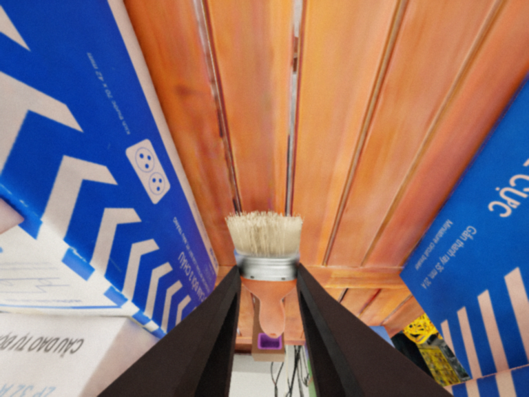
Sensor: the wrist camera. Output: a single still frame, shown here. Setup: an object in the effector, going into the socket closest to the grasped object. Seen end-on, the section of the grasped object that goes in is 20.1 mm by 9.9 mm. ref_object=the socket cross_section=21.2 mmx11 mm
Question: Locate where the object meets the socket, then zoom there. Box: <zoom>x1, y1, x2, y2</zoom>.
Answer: <zoom>220, 280, 320, 380</zoom>
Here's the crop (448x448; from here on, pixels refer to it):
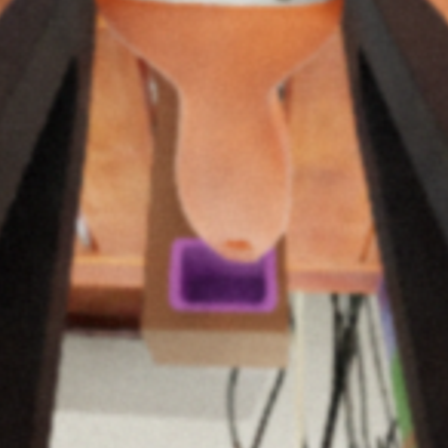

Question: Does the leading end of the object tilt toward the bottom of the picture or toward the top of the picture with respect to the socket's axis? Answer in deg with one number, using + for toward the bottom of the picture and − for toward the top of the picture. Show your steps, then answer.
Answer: Leading end at (240, 242)
50 mm back along its center line: (233, 155)
If it were straight, that would be at (233, 157)
The difference has a component of 1.8 px toward the top of the picture
At about 6.16 px/mm, that's 1.8 / 6.16 = 0.3 mm
Its back end leans asin(0.3 / 50) = 0° that way
Answer: 0

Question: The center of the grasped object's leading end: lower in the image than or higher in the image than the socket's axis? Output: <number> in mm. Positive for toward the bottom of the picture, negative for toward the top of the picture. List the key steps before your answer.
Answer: Leading end at (240, 242), socket at (222, 274)
Gap along the axis ≈ 23.0 mm
Pushed straight in, it lands at (243, 272)
Its miss has a component of 0.9 px toward the top of the picture
Scale that way ≈ 5.23 px/mm
Offset = 0.9 / 5.23 = 0.2 mm
Answer: -0.2
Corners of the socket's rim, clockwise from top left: (181, 245), (264, 246), (266, 304), (179, 302)
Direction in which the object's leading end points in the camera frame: [0.06, 0.81, 0.58]
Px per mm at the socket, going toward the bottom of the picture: 5.2
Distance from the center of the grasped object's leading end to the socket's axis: 5.2 mm
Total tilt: 0°
